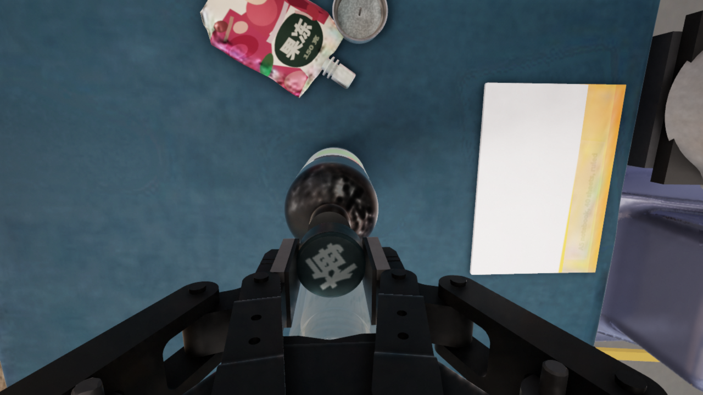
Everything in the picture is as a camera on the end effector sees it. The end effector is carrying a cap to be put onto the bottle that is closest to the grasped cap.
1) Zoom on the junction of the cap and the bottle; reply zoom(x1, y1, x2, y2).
zoom(250, 170, 390, 310)
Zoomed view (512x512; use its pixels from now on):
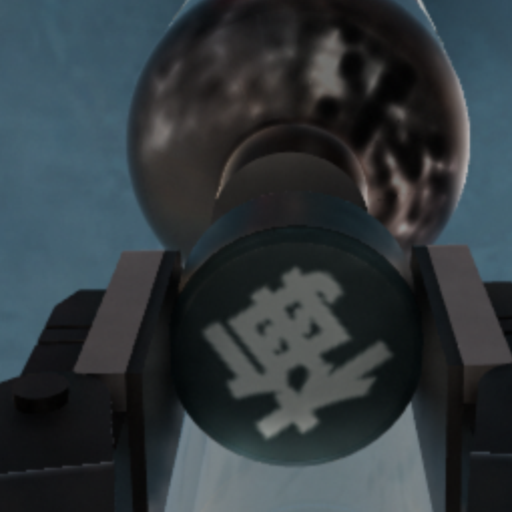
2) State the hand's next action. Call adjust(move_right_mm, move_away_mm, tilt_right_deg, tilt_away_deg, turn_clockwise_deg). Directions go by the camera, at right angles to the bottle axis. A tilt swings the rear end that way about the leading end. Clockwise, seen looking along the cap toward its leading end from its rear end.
adjust(-1.6, 1.6, -1, 0, 0)
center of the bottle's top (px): (290, 228)
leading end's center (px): (297, 303)
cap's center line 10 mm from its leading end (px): (297, 336)
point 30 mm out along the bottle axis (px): (284, 305)
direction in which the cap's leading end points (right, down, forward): [-0.05, -0.23, 0.97]
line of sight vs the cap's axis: 22°
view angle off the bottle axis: 19°
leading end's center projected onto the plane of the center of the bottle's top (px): (302, 219)
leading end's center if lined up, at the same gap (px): (283, 314)
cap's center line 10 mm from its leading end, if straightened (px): (295, 336)
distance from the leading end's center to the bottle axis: 2.3 mm
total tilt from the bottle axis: 1°
